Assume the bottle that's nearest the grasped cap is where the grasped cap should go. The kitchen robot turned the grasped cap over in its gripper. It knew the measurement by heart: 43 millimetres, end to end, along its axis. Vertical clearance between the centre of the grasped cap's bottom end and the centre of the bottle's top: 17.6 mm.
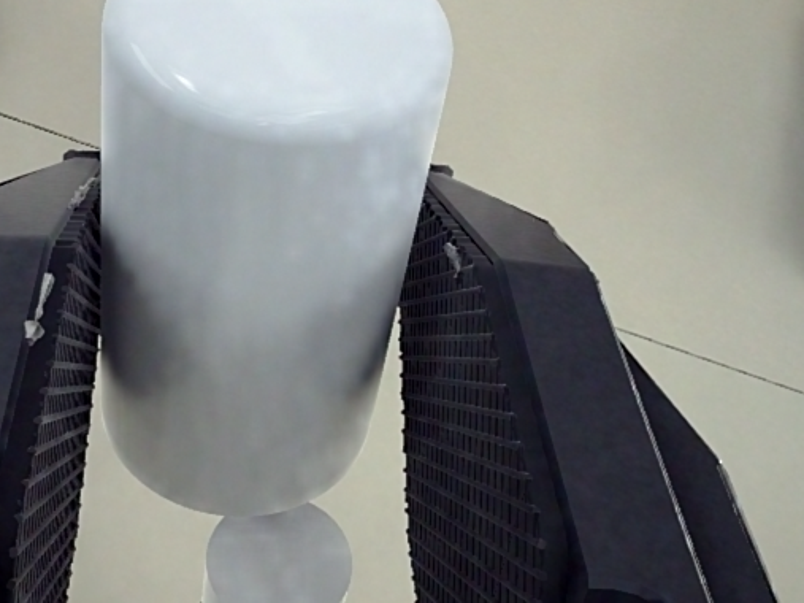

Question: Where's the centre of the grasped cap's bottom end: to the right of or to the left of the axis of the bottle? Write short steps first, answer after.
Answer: Leading end at (237, 401), bottle at (280, 555)
Gap along the axis ≈ 17.6 mm
Pushed straight on, it lands at (225, 505)
Its miss has a component of 61.1 px left
Scale that way ≈ 10.14 px/mm
Offset = 61.1 / 10.14 = 6.0 mm
Answer: left
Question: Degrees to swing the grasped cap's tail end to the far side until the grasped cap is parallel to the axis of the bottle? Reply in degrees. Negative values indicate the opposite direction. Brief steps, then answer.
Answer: If it were straight, the grasped cap would be seen about 36° from end-on
It's seen about 37° from end-on
Its tail end leans 37 - 36 = 1° to the far side, so its leading end points to the near side
Answer: -1
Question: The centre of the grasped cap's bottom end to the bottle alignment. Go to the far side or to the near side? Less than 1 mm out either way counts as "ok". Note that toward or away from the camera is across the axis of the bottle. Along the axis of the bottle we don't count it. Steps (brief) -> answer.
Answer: Leading end at (237, 401), bottle at (280, 555)
Gap along the axis ≈ 17.6 mm
Pushed straight on, it lands at (225, 505)
Its miss has a component of 42.6 px to the far side
Scale that way ≈ 9.11 px/mm
Offset = 42.6 / 9.11 = 4.7 mm
Answer: near side
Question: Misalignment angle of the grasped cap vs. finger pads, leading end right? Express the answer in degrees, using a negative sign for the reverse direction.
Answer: 1
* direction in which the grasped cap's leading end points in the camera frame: [-0.12, 0.71, 0.69]
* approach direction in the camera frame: [-0.12, 0.69, 0.71]
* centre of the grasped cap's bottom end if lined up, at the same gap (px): (298, 455)
